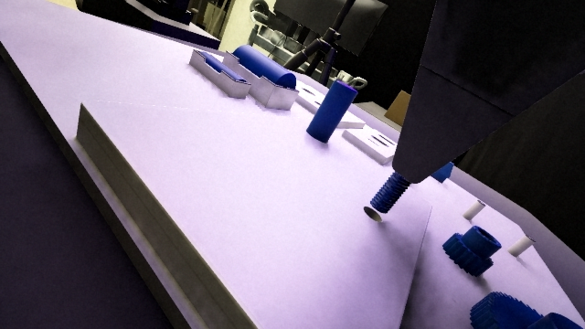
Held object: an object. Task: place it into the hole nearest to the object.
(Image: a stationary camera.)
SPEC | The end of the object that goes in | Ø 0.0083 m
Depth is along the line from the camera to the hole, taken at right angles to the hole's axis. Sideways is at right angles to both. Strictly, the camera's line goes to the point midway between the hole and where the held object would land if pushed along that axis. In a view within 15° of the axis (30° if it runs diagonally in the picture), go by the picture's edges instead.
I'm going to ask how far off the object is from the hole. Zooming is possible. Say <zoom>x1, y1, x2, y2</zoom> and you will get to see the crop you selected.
<zoom>330, 150, 430, 250</zoom>
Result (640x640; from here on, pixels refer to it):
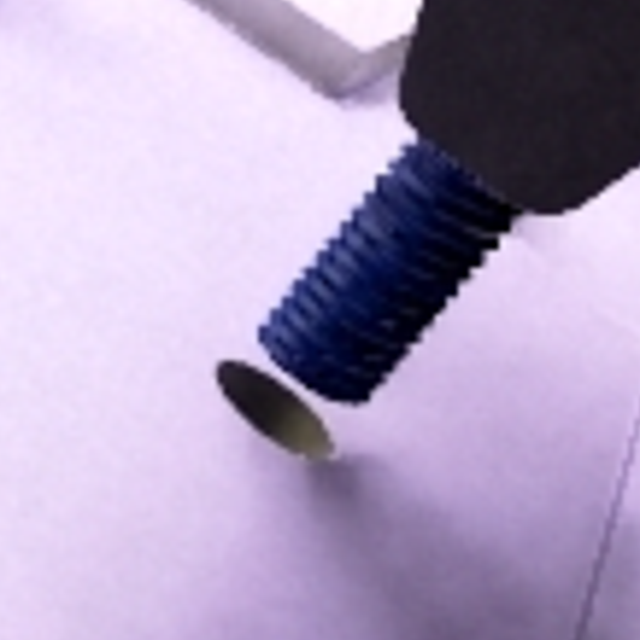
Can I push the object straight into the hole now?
Yes. It's lined up and straight, so push it straight in.
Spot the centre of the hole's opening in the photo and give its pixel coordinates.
(275, 407)
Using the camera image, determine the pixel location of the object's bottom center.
(310, 365)
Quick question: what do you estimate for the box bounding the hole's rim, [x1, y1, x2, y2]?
[217, 360, 333, 457]
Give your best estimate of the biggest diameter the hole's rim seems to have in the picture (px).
143
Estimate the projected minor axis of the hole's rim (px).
52
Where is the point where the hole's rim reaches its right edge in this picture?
(333, 453)
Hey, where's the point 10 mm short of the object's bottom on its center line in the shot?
(404, 251)
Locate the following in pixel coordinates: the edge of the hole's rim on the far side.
(291, 388)
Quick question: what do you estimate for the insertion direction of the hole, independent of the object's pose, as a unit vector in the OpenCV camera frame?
[-0.46, 0.79, 0.40]
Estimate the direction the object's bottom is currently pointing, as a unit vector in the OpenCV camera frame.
[-0.45, 0.80, 0.40]
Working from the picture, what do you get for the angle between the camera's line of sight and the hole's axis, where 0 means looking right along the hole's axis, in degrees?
67
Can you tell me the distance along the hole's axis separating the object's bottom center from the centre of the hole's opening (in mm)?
3.9
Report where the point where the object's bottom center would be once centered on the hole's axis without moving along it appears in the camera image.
(310, 366)
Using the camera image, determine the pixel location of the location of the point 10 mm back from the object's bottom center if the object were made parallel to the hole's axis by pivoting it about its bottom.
(405, 252)
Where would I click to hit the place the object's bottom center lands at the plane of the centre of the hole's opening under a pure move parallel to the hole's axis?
(276, 407)
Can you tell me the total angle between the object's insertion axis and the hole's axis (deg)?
0
